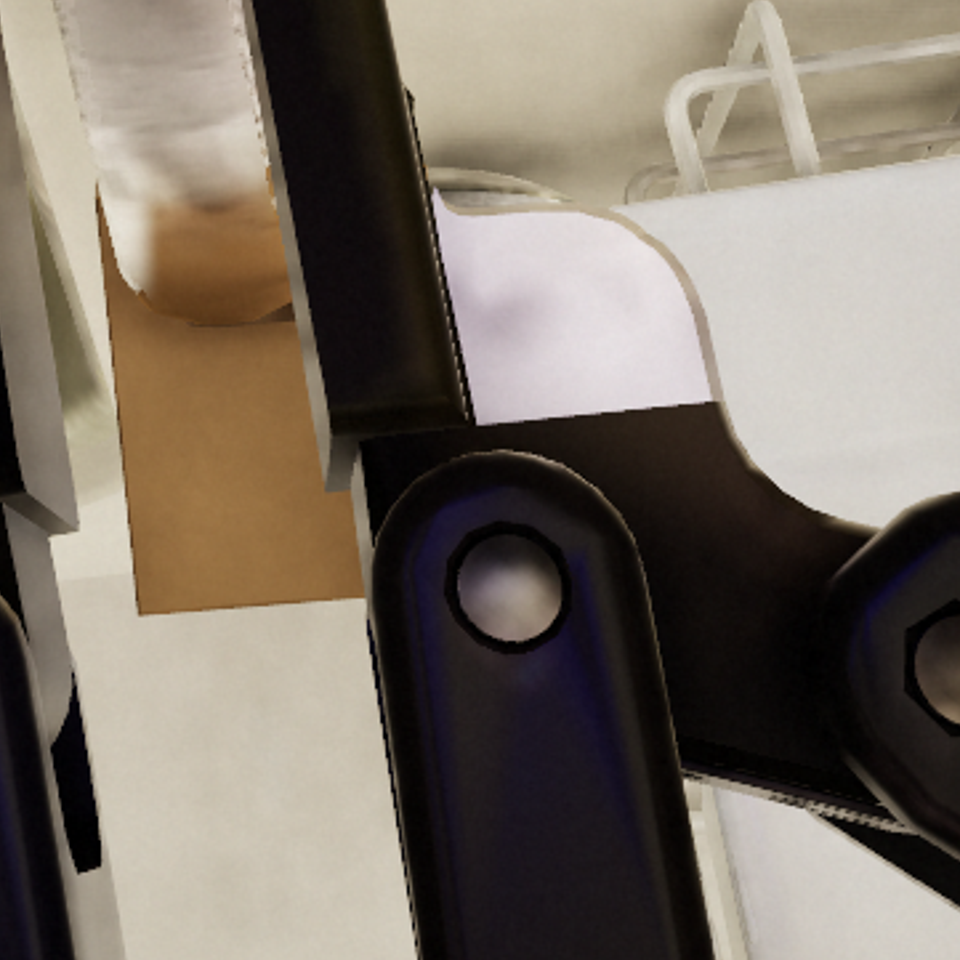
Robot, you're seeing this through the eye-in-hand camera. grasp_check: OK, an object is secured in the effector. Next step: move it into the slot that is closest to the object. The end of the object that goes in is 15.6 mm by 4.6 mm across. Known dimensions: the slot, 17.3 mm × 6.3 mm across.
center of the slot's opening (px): [269, 289]
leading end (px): [225, 308]
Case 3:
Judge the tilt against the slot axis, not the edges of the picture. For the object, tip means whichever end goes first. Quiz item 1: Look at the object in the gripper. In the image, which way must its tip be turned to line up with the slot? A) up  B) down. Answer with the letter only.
A
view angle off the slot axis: 14 deg
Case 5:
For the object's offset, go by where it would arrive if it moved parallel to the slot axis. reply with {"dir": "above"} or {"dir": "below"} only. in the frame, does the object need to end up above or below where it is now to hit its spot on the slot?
{"dir": "above"}
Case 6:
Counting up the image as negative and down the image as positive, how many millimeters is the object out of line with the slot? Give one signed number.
+0.7 mm
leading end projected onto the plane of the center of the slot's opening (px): [223, 296]
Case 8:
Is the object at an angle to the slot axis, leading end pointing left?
no
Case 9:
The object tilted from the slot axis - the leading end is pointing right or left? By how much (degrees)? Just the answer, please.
right, 6 deg
